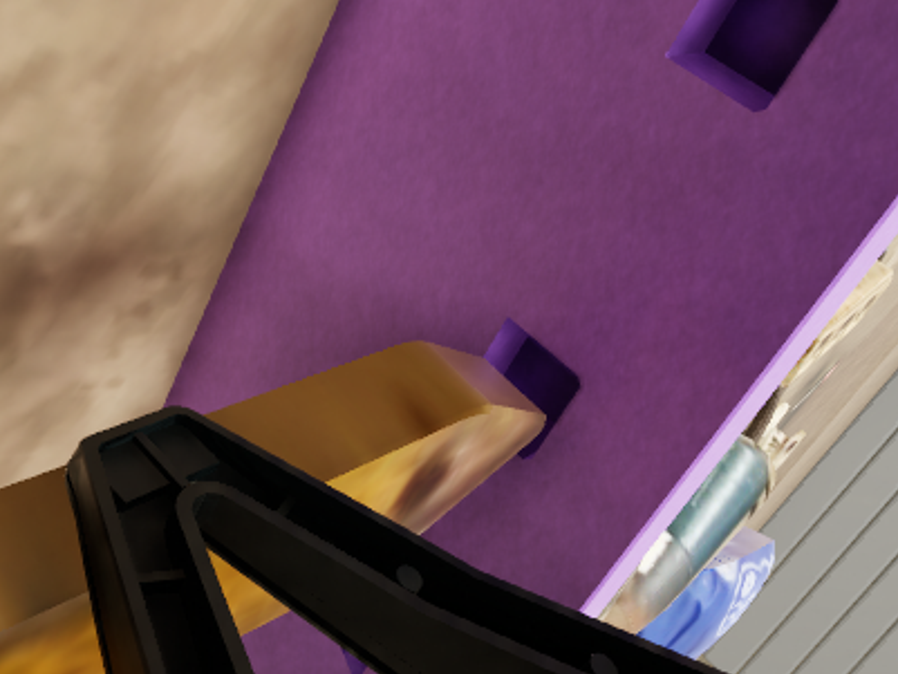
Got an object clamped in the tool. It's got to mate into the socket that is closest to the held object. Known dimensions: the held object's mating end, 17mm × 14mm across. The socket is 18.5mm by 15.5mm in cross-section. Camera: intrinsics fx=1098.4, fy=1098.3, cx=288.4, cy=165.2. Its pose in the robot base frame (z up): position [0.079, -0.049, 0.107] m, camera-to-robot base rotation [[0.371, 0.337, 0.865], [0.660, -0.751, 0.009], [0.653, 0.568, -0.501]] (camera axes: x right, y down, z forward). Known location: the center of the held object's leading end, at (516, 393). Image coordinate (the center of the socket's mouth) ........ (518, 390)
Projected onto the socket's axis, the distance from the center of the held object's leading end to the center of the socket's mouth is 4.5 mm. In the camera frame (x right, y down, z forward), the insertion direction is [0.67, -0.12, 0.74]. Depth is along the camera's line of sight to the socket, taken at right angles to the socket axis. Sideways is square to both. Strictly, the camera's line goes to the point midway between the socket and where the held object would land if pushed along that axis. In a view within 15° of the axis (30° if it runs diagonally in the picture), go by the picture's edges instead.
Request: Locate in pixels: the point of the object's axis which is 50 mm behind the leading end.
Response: (280, 501)
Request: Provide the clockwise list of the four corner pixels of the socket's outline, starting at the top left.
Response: (507, 316), (584, 381), (528, 464), (457, 399)
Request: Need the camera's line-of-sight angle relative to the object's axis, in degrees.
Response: 40°
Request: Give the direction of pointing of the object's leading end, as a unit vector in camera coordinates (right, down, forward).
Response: [0.73, -0.13, 0.67]
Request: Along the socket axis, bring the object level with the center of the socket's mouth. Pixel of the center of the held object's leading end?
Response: (530, 385)
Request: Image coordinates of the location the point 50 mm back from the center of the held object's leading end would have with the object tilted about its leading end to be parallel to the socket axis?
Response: (306, 502)
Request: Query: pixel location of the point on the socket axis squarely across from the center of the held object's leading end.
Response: (503, 398)
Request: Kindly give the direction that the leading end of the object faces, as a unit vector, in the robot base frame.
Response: [0.81, 0.59, 0.07]
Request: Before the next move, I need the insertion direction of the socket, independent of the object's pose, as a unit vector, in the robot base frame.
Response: [0.85, 0.53, 0.00]
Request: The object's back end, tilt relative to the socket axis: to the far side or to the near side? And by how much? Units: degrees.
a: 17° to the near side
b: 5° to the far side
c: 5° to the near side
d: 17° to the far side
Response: b
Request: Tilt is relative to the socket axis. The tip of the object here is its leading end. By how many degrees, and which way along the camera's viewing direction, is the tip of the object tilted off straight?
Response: 5° toward the camera
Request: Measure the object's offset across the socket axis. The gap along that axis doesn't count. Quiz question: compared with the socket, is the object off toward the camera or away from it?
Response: Toward it
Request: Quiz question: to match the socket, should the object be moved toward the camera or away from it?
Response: Away from it
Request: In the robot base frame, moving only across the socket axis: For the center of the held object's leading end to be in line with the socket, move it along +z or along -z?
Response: -z
